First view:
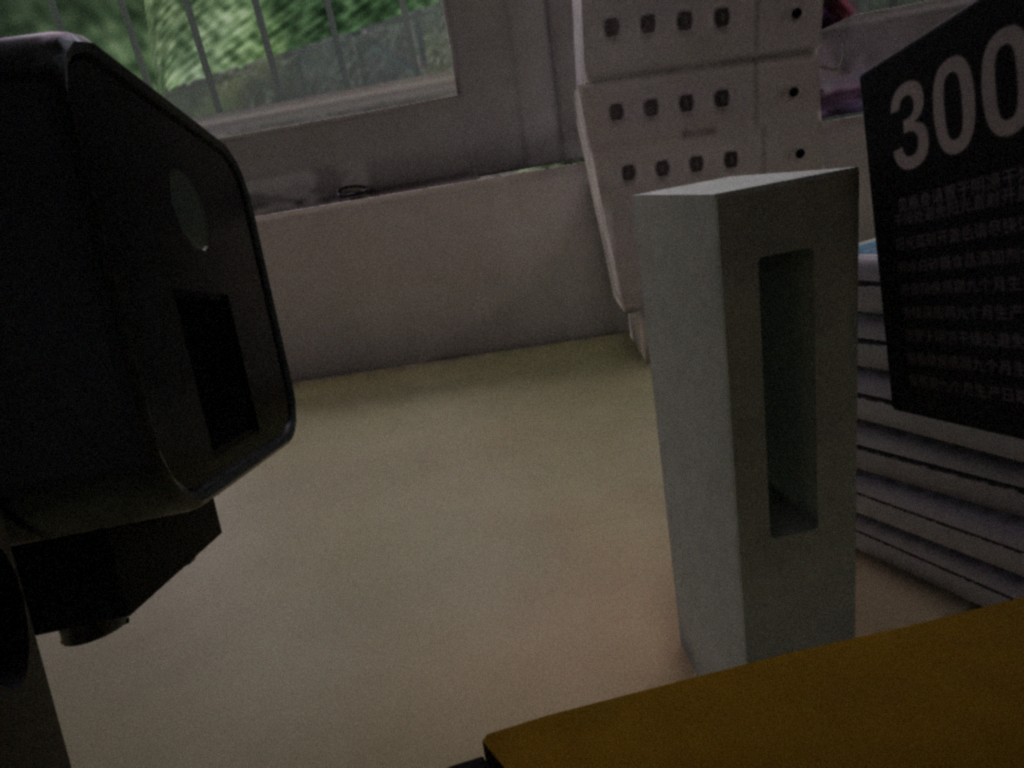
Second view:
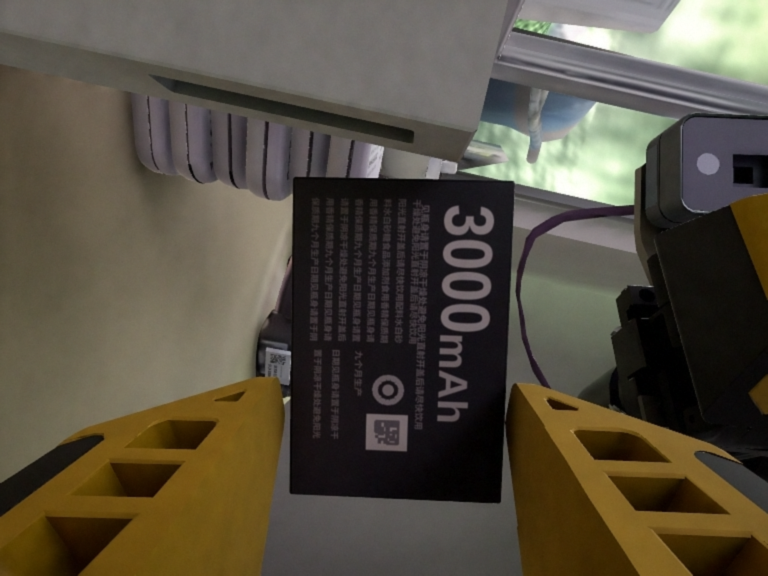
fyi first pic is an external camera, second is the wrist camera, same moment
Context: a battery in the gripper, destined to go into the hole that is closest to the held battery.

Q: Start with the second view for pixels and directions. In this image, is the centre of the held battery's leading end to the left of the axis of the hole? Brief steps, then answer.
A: Leading end at (403, 180), hole at (285, 110)
Gap along the axis ≈ 5.8 mm
Pushed straight in, it lands at (408, 153)
Its miss has a component of 129.5 px right
Scale that way ≈ 4.95 px/mm
Offset = 129.5 / 4.95 = 26.2 mm
=> no

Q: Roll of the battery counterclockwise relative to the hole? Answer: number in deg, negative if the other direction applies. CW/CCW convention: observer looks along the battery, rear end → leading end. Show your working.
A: Across its leading end, its midline runs from (295, 178) to (512, 182)
Matched to the hole, that would run from (296, 178) to (512, 182)
So it's rolled about 1° clockwise
=> -1

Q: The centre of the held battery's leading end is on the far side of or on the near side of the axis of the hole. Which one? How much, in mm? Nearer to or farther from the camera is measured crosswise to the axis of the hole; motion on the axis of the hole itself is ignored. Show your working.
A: The second view: leading end at (403, 180), hole at (285, 110)
The first view: leading end at (894, 244), hole at (790, 404)
Let g be the gap along the axis, d the offset away from the second view's camera, and s the offset to the right in the second view
s ≈ 26.2 mm
In the second view it looks 6.7 mm out along the axis: 0.97 g + 0.25 d - 0.04 s = 6.7
In the first view it looks -1.8 mm out along the axis: 0.59 g + 0.69 d - 0.42 s = -1.8
Solving: g = 5.8 mm, d = 8.3 mm
=> 8.3 mm to the far side

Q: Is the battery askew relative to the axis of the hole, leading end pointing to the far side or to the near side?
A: far side

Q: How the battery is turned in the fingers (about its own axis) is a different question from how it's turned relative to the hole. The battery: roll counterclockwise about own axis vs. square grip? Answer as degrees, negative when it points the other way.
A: 0

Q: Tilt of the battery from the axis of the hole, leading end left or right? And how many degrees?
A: 11 degrees left
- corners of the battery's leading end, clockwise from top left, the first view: (856, 75), (900, 67), (930, 402), (890, 410)
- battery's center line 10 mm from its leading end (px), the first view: (949, 235)
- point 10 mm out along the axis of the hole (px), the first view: (826, 427)
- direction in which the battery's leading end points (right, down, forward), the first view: [-0.04, -0.12, 0.99]
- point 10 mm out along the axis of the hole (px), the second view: (274, 162)
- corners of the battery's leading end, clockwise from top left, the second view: (292, 175), (516, 179), (508, 184), (299, 180)
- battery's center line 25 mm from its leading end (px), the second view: (399, 293)
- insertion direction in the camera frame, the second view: [0.22, -0.97, -0.08]
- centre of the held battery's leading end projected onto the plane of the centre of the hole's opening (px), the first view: (868, 241)
